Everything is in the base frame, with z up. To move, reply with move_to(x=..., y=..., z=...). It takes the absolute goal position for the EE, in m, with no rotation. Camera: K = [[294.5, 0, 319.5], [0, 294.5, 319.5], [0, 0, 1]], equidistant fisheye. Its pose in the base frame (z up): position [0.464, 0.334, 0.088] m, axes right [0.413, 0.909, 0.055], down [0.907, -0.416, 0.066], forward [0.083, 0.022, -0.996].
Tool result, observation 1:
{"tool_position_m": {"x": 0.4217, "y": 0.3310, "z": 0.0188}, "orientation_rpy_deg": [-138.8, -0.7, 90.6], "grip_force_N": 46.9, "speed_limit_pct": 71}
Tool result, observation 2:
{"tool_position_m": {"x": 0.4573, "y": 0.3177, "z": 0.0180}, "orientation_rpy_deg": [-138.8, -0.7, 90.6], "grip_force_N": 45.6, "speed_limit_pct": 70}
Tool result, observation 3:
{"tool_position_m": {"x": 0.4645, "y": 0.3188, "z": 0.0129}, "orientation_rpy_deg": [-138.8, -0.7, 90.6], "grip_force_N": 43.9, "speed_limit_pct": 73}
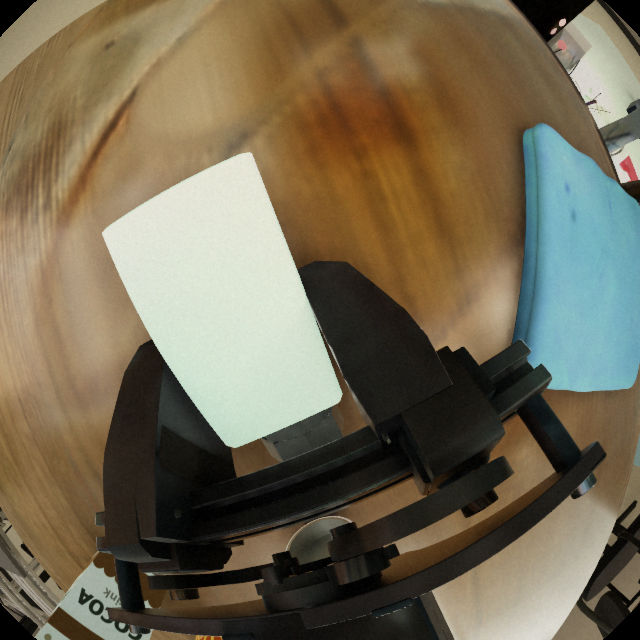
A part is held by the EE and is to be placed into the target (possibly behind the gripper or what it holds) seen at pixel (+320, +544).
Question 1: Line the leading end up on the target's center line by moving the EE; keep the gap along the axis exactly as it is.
move_to(x=0.4647, y=0.3043, z=0.0158)

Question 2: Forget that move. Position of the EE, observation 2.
{"x": 0.4573, "y": 0.3177, "z": 0.0180}
